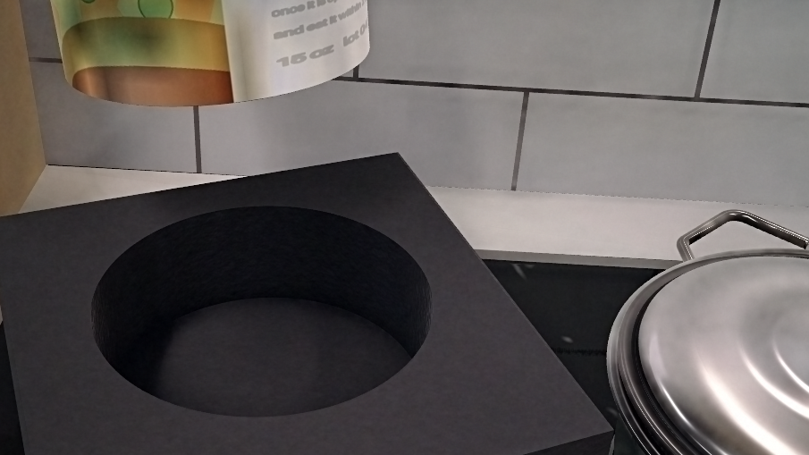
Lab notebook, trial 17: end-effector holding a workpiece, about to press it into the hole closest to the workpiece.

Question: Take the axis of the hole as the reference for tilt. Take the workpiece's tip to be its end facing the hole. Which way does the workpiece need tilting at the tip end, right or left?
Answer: Left
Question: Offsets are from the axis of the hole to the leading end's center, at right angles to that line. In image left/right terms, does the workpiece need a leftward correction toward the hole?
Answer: No
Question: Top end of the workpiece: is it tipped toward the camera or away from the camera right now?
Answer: away
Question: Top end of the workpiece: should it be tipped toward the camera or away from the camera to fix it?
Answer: toward
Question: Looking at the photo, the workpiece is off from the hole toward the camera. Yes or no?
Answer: No
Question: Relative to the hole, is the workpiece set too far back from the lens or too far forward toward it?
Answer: Too far back from the lens, 41.4 mm.
